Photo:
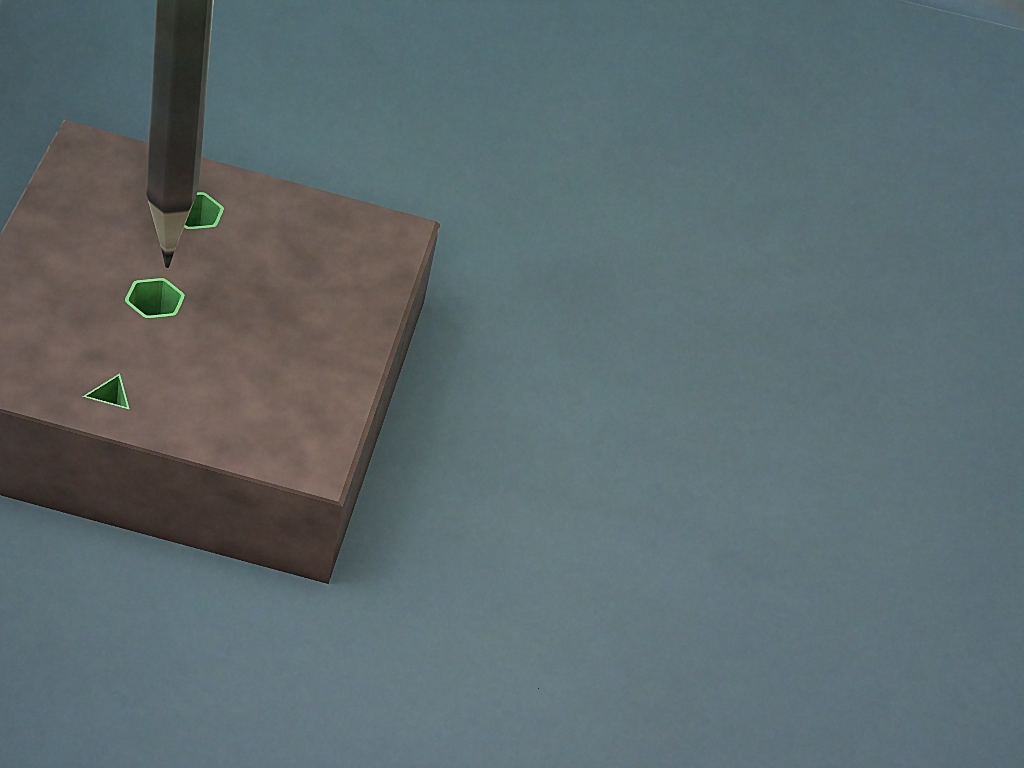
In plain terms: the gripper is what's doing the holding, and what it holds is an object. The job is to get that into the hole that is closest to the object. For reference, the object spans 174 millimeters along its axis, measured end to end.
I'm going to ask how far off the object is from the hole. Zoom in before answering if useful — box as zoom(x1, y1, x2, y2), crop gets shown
zoom(40, 100, 330, 390)
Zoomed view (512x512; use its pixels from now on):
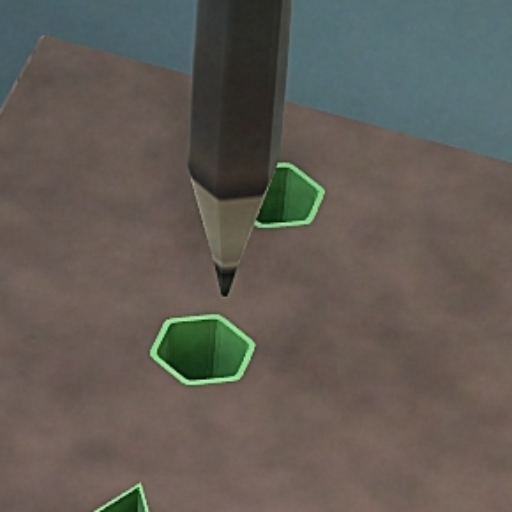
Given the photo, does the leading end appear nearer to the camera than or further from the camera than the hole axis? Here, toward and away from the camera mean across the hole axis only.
nearer
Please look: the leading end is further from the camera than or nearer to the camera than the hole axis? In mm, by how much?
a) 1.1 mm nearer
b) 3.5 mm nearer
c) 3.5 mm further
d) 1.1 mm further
a
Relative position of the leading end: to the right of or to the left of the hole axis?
right
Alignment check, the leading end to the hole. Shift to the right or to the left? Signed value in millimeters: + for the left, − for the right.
1.4
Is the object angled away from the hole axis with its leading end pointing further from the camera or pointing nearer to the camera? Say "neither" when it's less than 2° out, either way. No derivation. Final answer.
neither
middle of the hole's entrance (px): [202, 349]
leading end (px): [224, 294]
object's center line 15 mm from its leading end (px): [233, 160]
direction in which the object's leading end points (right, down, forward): [-0.16, 0.66, 0.73]
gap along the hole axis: 7.8 mm
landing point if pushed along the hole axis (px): [219, 360]
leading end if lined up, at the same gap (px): [207, 283]
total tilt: 0°
